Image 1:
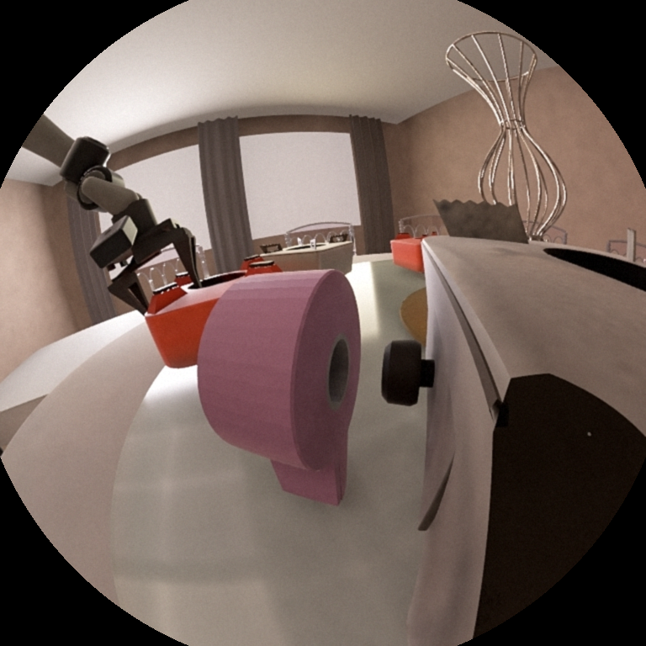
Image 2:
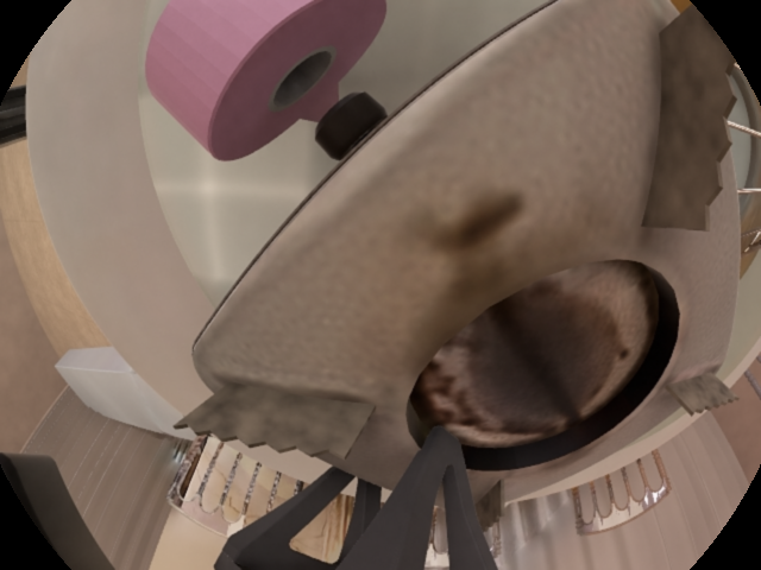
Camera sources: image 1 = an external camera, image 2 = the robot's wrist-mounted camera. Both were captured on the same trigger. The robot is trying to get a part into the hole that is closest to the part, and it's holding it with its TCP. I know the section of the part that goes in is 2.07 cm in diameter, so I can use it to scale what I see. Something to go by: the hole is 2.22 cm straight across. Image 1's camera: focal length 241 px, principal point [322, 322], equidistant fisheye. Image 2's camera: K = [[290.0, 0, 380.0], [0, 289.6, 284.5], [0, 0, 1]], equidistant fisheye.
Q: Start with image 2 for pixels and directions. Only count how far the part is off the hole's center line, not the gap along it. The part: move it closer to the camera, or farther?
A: Farther
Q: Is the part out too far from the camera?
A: No
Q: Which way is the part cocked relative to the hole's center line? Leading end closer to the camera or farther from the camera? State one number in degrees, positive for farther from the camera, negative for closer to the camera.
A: 0
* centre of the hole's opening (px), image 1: [339, 372]
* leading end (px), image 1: [384, 371]
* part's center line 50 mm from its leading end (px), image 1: [531, 374]
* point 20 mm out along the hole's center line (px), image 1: [400, 377]
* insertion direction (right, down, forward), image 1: [-0.93, -0.03, 0.36]
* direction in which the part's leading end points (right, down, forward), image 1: [-0.93, -0.02, 0.36]
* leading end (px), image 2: [335, 111]
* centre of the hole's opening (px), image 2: [302, 79]
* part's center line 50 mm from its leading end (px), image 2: [452, 234]
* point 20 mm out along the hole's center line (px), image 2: [350, 122]
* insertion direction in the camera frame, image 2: [-0.68, -0.65, -0.33]
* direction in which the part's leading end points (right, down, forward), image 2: [-0.69, -0.65, -0.32]
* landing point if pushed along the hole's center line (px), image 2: [299, 79]
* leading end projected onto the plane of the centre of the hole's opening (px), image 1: [339, 367]
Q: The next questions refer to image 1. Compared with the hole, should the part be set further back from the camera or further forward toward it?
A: Further back
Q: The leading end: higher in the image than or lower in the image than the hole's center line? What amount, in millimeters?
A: higher, 1.5 mm
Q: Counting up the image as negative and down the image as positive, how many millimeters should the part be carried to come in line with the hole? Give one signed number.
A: +1.5 mm
